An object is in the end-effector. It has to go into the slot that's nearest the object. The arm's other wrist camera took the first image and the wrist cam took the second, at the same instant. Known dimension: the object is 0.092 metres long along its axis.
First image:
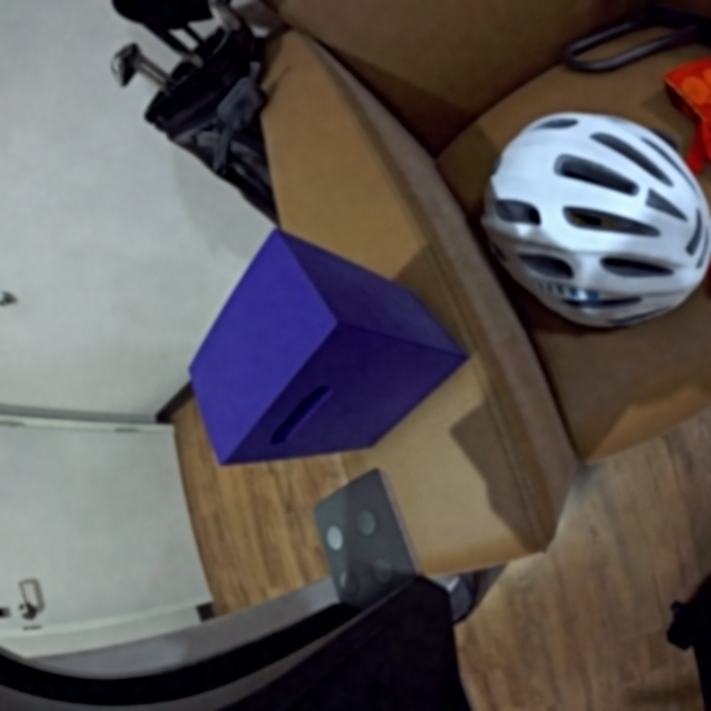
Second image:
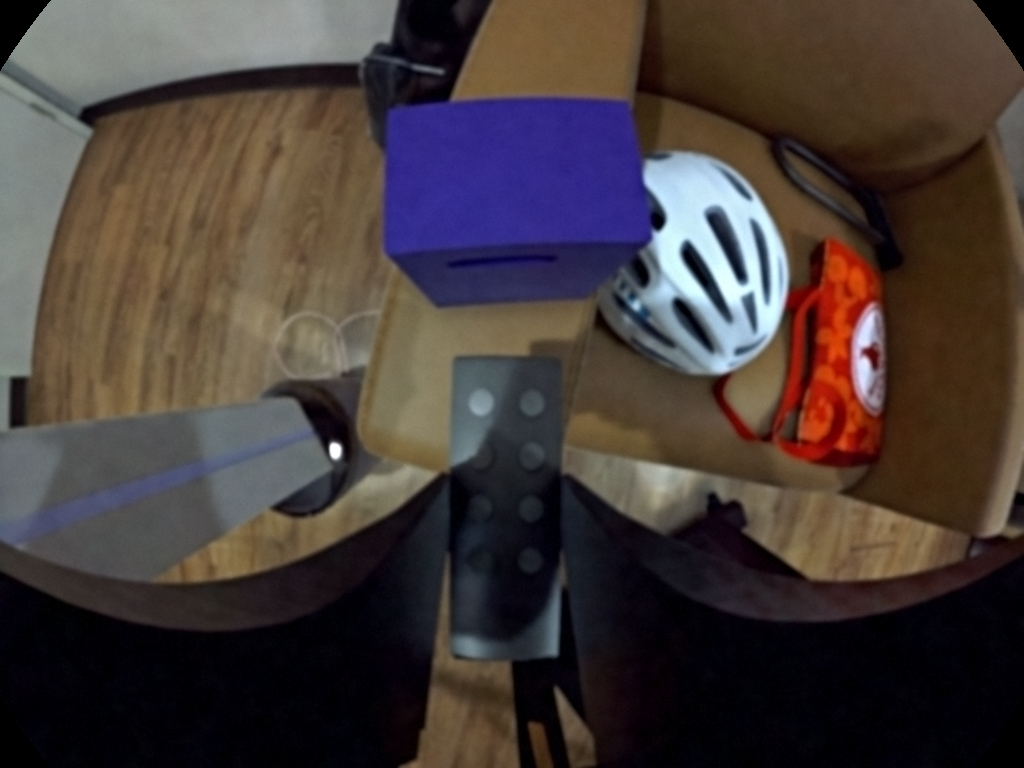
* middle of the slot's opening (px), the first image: (298, 417)
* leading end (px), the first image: (345, 489)
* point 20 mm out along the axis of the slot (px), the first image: (324, 468)
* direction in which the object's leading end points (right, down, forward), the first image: [-0.29, -0.74, 0.60]
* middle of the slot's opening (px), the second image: (501, 261)
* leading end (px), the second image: (507, 358)
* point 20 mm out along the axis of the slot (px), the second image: (506, 327)
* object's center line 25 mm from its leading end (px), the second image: (506, 442)
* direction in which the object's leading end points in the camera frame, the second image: [0.01, -0.98, 0.18]
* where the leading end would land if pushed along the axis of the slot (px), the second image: (501, 264)
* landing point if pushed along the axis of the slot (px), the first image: (306, 417)
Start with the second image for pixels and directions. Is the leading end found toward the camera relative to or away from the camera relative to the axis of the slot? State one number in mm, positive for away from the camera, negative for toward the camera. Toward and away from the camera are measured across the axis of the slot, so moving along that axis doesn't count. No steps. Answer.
4.2
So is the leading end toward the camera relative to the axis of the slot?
no
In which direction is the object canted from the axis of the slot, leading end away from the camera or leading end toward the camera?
away
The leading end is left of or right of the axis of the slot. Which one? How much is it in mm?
0.2 mm left
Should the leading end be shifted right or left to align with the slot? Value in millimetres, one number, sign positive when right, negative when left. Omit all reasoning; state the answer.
0.2
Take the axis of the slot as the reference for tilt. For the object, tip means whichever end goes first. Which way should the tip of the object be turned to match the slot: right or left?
Left
